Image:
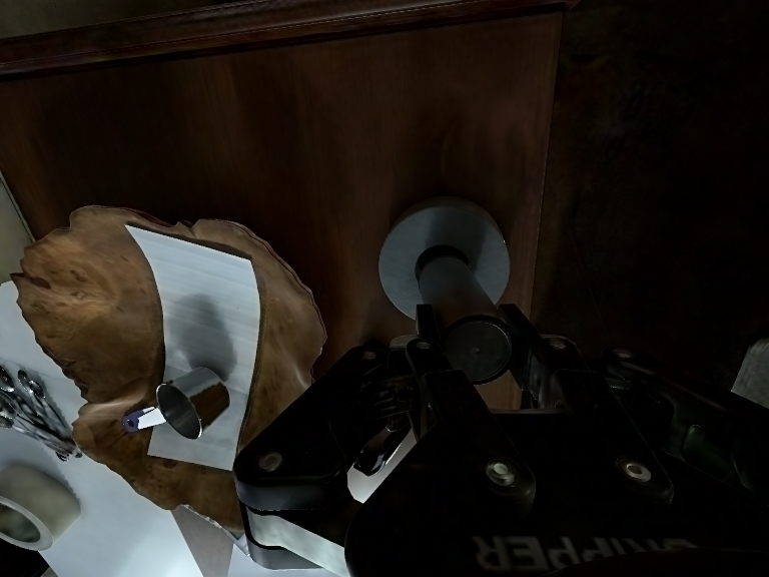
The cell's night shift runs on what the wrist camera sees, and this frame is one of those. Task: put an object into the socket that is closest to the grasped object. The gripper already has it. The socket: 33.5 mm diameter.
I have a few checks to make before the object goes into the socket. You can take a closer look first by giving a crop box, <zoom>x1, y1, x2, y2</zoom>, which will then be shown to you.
<zoom>330, 170, 540, 380</zoom>
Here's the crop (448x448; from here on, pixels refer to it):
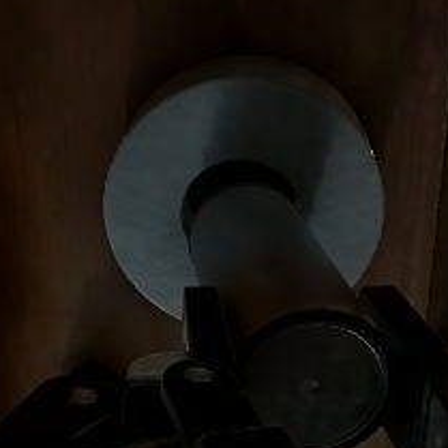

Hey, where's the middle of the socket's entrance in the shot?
(239, 215)

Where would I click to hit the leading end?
(245, 238)

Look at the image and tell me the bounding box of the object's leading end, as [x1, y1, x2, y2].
[187, 181, 304, 291]

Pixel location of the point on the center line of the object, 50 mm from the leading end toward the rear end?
(280, 316)

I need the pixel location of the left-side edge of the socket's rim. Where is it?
(180, 212)

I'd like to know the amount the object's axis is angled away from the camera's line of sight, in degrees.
22°

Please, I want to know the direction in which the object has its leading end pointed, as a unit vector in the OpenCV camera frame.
[0.00, -0.37, 0.93]

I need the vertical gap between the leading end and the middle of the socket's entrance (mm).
5.8 mm

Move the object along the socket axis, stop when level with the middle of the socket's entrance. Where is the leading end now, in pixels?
(246, 229)

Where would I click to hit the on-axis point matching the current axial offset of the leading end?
(238, 223)

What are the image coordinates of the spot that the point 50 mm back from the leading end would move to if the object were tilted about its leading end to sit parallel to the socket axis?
(241, 330)

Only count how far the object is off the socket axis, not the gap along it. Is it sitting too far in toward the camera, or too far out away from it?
Too far out away from it

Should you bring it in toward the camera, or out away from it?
In toward the camera

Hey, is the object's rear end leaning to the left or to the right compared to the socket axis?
right

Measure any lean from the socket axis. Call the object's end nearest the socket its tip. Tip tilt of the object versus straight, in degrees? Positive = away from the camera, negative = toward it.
+4°

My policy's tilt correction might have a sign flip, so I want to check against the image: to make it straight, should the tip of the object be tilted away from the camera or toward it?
The tip should be tilted toward the camera.
